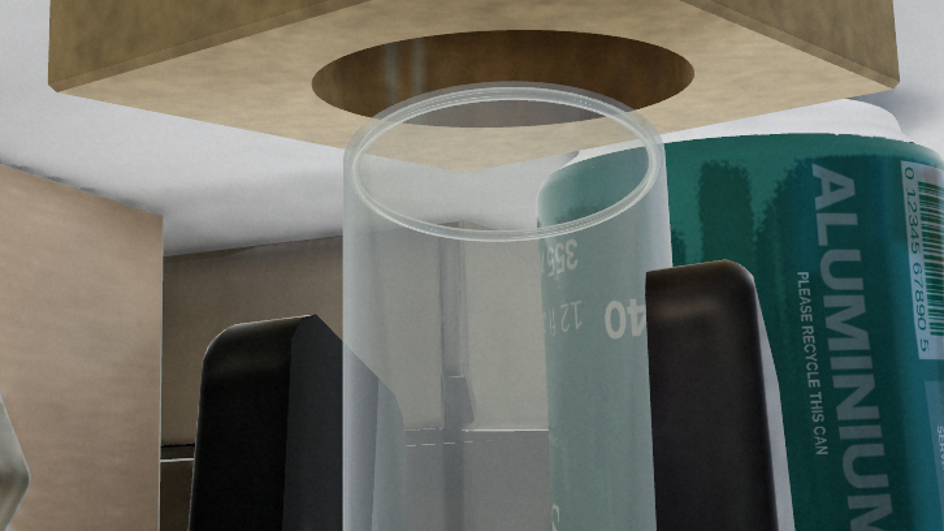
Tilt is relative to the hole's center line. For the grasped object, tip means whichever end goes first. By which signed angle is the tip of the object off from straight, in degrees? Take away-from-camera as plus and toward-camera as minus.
+16.9°
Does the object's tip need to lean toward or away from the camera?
It needs to lean toward the camera.
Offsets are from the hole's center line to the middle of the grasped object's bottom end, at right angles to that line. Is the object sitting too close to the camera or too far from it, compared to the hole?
Too far
